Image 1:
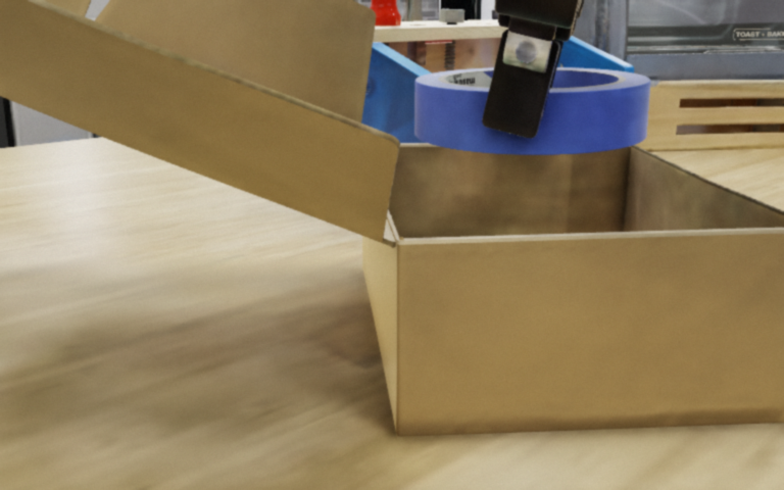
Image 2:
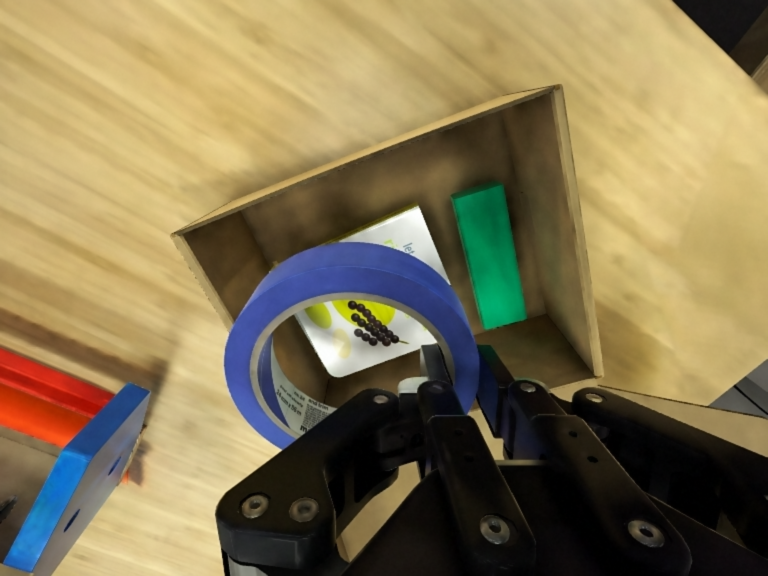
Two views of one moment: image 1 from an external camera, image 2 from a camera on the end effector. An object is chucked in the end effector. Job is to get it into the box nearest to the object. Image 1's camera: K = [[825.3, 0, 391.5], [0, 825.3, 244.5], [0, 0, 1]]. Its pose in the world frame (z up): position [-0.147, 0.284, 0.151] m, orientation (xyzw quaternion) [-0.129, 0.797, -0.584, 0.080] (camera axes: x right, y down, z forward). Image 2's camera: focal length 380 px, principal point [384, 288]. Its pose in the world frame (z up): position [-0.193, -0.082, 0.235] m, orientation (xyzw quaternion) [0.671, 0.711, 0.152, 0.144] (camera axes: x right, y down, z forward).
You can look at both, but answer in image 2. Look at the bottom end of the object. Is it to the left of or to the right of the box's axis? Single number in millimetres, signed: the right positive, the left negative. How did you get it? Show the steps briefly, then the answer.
Leading end at [356, 347], box at [407, 316]
Gap along the axis ≈ 16.5 mm
Pushed straight in, it lands at [358, 329]
Its miss has a component of 48.5 px to the left
Scale that way ≈ 2.02 px/mm
Offset = 48.5 / 2.02 = 24.0 mm
Answer: -24.0
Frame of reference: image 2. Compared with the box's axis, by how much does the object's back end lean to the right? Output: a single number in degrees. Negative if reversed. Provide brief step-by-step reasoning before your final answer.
Leading end at [356, 347]
20 mm back along its center line: [353, 375]
If it were straight, that would be at [353, 374]
The difference has a component of 0.2 px to the right
At about 2.43 px/mm, that's 0.2 / 2.43 = 0.1 mm
Its back end leans asin(0.1 / 20) = 0° that way
Answer: 0
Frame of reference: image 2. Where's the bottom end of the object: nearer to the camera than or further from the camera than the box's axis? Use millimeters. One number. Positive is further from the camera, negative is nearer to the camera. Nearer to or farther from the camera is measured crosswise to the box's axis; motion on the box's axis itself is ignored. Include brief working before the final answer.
Image 2: leading end at [356, 347], box at [407, 316]
Image 1: leading end at [528, 132], box at [538, 181]
Let g be the gap along the axis, d the offset away from image 2's camera, and s the offset to the right in image 2
s ≈ -24.0 mm
In image 2 it looks 11.6 mm out along the axis: 0.48 g + 0.87 d + 0.12 s = 11.6
In image 1 it looks 21.6 mm out along the axis: 0.97 g + 0.02 d - 0.22 s = 21.6
Solving: g = 16.7 mm, d = 7.4 mm
Answer: 7.4
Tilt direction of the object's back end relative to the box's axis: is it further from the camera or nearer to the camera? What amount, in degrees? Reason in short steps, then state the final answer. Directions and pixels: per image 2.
Leading end at [356, 347]
20 mm back along its center line: [353, 375]
If it were straight, that would be at [353, 374]
The difference has a component of 1.6 px further from the camera
At about 1.99 px/mm, that's 1.6 / 1.99 = 0.8 mm
Its back end leans asin(0.8 / 20) = 2° that way, so its leading end points nearer to the camera
Answer: further, 2°
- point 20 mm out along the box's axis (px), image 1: [541, 135]
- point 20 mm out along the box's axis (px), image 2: [410, 337]
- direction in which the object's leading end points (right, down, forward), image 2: [0.00, -0.45, 0.89]
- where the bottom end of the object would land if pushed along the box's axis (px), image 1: [526, 168]
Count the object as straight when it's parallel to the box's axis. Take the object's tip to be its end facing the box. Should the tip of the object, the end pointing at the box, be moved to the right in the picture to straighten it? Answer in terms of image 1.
No
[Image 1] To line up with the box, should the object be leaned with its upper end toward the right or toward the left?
Its upper end should be leaned toward the right.
